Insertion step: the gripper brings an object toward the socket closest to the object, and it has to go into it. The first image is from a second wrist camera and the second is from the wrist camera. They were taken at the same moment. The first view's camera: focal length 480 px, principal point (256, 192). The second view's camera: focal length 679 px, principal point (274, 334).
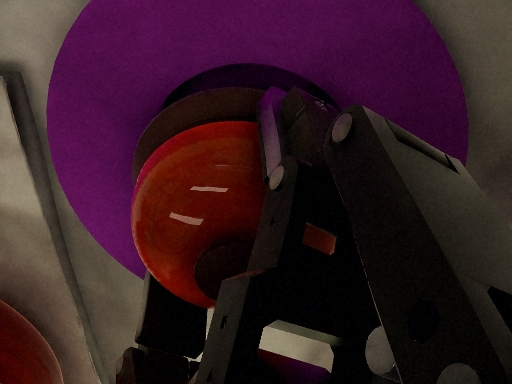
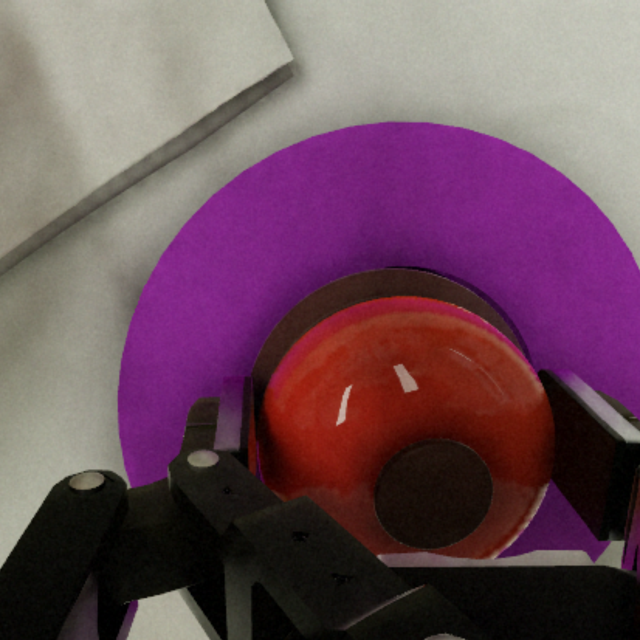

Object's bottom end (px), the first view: (239, 182)
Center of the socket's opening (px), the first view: (250, 168)
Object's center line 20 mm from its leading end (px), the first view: (235, 220)
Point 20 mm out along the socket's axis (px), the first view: (244, 199)
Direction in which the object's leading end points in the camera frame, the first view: [0.02, -0.60, 0.80]
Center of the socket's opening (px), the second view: (399, 409)
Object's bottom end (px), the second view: (385, 409)
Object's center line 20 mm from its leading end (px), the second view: (403, 442)
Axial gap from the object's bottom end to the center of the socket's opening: 4 mm
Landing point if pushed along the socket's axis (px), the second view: (381, 405)
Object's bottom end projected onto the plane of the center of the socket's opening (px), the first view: (240, 176)

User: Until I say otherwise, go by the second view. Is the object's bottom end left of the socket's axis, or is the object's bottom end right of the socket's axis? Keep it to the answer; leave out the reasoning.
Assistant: Left

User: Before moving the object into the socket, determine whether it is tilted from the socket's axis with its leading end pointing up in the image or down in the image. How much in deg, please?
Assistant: Up, 6 degrees

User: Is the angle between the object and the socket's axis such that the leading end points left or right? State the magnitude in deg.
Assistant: Right, 2 degrees

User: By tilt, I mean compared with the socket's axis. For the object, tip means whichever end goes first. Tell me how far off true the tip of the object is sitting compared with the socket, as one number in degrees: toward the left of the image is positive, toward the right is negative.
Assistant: -2°

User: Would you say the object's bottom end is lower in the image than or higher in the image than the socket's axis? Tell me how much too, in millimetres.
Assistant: Higher, 1 mm

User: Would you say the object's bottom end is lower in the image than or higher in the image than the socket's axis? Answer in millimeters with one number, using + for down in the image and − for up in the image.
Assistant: -1

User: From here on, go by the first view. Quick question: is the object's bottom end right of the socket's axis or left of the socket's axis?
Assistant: Left

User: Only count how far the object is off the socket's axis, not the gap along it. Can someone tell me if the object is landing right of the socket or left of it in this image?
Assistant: It's landing left of it.
